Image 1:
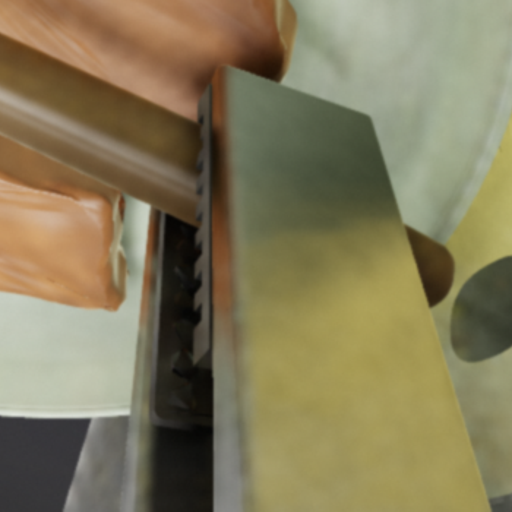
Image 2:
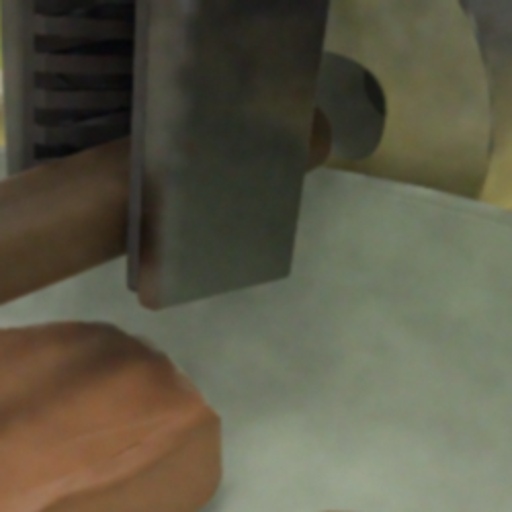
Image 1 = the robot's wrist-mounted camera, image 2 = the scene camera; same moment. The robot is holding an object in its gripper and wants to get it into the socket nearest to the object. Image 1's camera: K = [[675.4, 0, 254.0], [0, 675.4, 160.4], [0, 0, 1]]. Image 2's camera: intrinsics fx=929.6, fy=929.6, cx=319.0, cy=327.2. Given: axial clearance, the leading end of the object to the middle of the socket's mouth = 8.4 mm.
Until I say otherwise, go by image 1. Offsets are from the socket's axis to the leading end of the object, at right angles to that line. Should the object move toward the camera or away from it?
toward
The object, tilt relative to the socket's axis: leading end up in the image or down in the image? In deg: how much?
0°
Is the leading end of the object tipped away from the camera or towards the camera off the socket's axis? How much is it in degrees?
0°
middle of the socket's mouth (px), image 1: [490, 308]
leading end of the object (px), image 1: [437, 286]
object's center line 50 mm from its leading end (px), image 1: [123, 143]
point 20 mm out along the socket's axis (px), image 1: [376, 257]
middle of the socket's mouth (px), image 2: [335, 106]
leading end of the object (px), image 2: [308, 126]
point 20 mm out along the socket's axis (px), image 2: [245, 135]
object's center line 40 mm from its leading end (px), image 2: [88, 206]
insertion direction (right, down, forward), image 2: [0.62, -0.37, 0.70]
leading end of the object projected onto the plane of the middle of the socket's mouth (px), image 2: [342, 114]
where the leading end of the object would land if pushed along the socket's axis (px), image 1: [482, 306]
